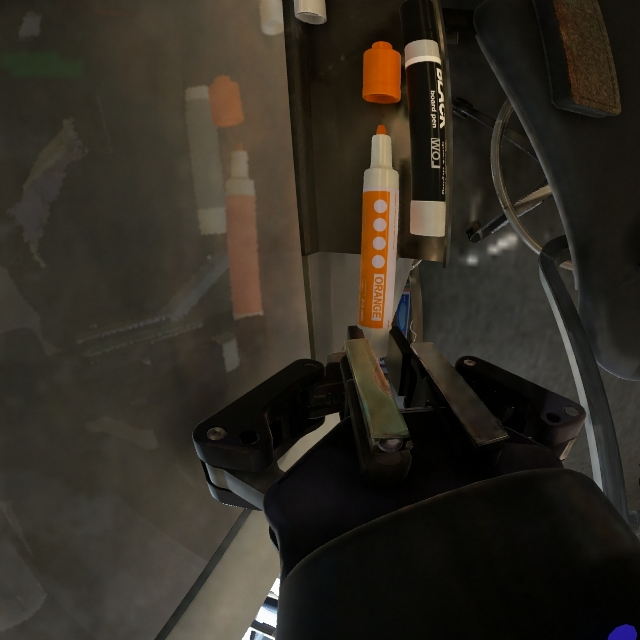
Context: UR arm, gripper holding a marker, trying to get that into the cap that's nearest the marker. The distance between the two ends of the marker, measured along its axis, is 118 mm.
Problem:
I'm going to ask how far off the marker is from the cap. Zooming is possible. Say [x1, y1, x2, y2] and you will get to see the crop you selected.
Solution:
[320, 80, 450, 210]
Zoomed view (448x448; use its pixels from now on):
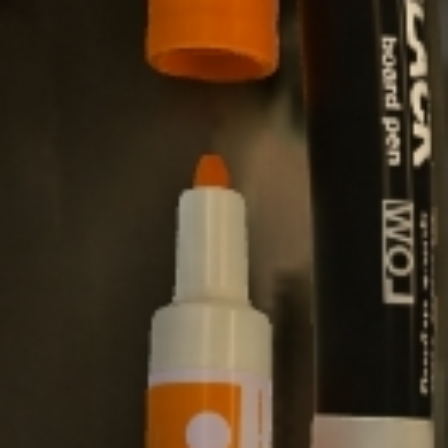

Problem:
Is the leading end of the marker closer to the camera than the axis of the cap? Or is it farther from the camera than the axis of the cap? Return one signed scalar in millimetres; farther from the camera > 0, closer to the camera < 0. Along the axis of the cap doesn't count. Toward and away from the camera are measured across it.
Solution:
7

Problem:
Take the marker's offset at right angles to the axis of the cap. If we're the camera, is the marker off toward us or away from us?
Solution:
away from us

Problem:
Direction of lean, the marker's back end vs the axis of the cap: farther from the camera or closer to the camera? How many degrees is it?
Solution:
closer, 10°

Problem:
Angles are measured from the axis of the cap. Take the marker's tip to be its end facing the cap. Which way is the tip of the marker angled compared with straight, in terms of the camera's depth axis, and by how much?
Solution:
Away from the camera, 10°
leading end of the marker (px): (211, 156)
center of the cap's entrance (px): (211, 65)
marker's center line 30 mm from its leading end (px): (210, 351)
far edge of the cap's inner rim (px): (211, 77)
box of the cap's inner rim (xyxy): [161, 51, 261, 78]
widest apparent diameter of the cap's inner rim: 101 px
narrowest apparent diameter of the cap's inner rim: 26 px
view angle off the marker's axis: 68°
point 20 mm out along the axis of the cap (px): (207, 198)
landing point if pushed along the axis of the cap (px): (214, 78)
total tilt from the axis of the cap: 11°
